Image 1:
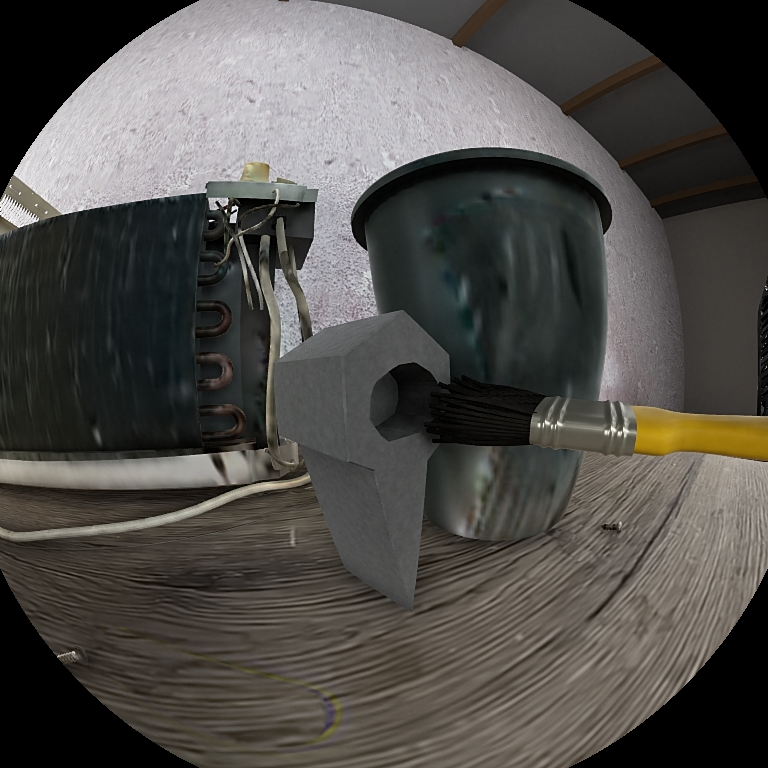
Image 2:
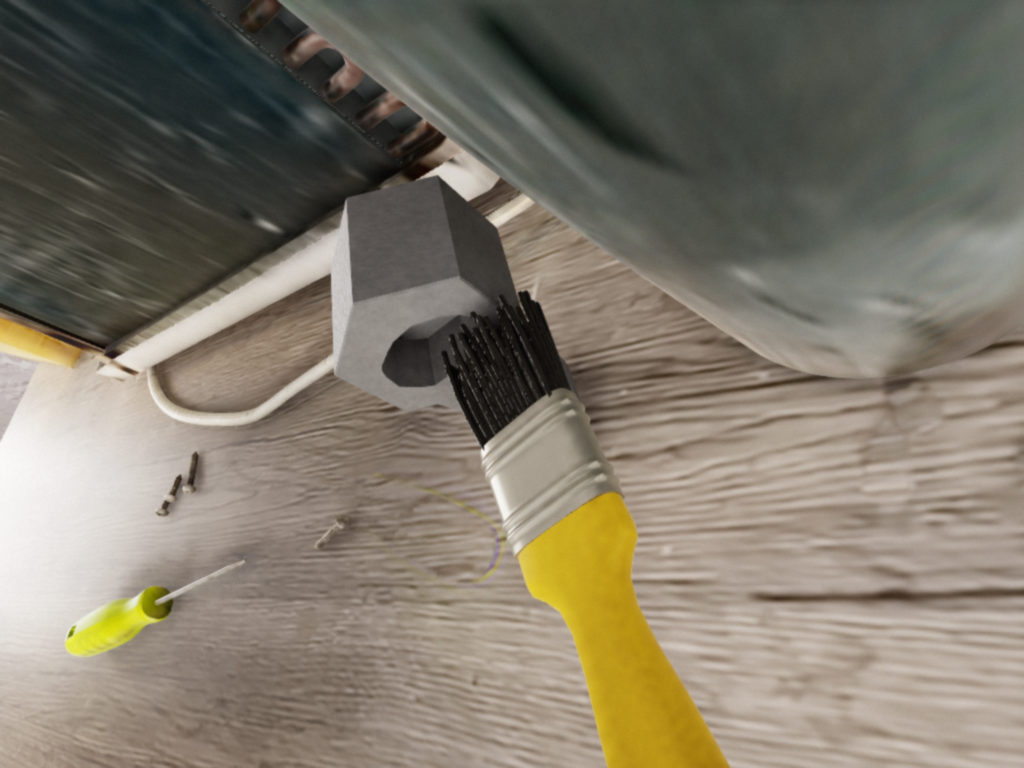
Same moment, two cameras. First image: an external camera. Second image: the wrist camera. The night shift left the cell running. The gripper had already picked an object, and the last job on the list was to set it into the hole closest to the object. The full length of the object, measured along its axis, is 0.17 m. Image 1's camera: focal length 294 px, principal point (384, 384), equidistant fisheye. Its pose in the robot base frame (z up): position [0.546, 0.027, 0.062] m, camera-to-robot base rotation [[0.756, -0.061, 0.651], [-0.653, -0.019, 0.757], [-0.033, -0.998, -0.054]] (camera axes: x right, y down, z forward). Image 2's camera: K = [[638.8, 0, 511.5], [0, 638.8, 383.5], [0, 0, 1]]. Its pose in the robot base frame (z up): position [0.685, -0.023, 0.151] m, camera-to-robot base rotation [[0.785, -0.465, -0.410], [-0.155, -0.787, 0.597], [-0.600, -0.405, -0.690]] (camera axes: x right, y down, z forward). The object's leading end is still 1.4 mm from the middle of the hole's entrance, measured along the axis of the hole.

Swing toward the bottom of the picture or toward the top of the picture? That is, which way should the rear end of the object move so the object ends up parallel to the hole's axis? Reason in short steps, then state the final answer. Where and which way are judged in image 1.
Leading end at (444, 407)
50 mm back along its center line: (605, 424)
If it were straight, that would be at (606, 417)
The difference has a component of 7.0 px toward the bottom of the picture
At about 3.98 px/mm, that's 7.0 / 3.98 = 1.8 mm
Its rear end leans asin(1.8 / 50) = 2° that way, so its leading end points toward the top of the picture
Answer: Up

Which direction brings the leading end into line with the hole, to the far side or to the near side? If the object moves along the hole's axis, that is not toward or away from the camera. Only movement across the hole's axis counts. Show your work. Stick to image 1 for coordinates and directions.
Image 1: leading end at (444, 407), hole at (408, 399)
Image 2: leading end at (488, 330), hole at (430, 352)
Let g be the gap along the axis, d the offset away from image 1's camera, and s the offset downward in image 1
s ≈ 1.5 mm
In image 1 it looks 11.8 mm out along the axis: 0.75 g + 0.66 d - 0.01 s = 11.8
In image 2 it looks -3.3 mm out along the axis: 0.74 g - 0.32 d + 0.59 s = -3.3
Solving: g = 1.4 mm, d = 16.3 mm
Answer: Near side

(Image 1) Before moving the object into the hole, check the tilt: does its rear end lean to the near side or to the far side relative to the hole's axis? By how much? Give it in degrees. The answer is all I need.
Far side, 6°

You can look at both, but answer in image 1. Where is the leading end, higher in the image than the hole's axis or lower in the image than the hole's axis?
Lower
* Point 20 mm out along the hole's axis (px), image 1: (470, 403)
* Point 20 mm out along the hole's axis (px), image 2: (440, 413)
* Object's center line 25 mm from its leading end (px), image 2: (518, 405)
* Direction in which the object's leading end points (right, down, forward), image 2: [-0.30, -0.73, 0.61]
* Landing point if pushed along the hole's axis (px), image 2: (487, 326)
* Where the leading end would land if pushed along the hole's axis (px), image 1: (441, 406)
